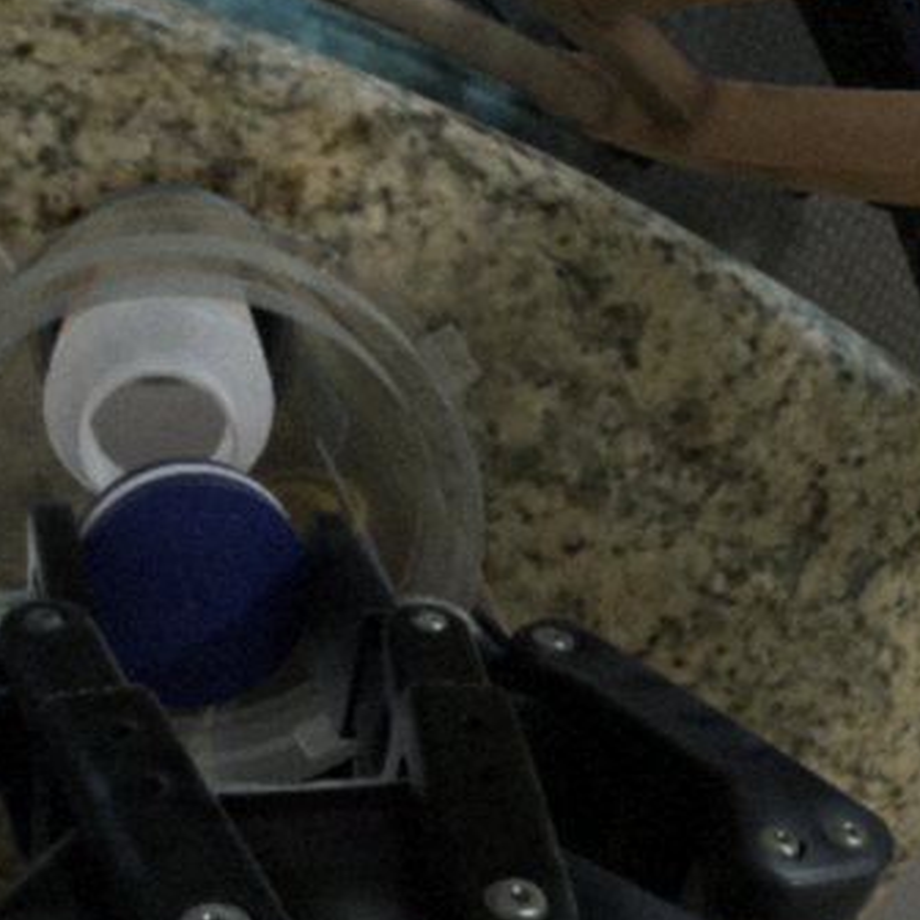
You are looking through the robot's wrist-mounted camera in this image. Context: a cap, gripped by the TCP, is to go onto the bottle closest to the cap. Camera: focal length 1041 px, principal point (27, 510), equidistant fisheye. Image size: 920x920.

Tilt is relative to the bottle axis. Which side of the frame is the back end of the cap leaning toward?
Right

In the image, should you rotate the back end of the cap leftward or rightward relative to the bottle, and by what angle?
Leftward, 8°

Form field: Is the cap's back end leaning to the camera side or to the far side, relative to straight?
The back end leans 10° to the camera side.

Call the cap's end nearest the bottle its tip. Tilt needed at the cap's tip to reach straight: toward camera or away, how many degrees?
Toward, 10°

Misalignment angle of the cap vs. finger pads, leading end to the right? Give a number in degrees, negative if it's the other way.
1

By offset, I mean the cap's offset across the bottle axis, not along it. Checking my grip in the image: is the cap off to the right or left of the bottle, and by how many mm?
Right, 3.8 mm

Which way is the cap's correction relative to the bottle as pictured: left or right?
Left

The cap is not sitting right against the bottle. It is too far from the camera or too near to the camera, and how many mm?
Too far from the camera, by 8.0 mm.

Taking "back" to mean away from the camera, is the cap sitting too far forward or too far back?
too far back
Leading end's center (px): (182, 571)
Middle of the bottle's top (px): (158, 445)
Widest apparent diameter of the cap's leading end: 235 px
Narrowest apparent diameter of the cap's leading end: 217 px
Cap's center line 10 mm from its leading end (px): (191, 592)
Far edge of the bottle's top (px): (160, 517)
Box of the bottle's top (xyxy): [79, 368, 238, 517]
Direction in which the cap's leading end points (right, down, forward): [-0.01, -0.29, 0.96]
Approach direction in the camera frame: [0.11, -0.45, 0.89]
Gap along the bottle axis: 36.1 mm
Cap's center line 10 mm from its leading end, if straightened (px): (183, 602)
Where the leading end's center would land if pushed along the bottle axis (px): (178, 481)
